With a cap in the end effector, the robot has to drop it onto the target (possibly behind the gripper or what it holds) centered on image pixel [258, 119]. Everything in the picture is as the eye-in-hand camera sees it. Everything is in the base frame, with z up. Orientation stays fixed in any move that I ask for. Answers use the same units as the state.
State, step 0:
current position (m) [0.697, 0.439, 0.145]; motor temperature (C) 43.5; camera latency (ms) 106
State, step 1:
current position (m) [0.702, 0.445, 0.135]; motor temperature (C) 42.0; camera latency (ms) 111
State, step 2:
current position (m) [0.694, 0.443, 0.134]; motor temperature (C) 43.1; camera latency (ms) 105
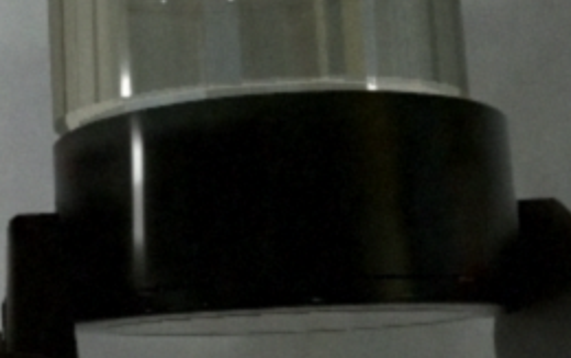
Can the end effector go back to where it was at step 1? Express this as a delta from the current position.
[0.008, 0.002, 0.001]
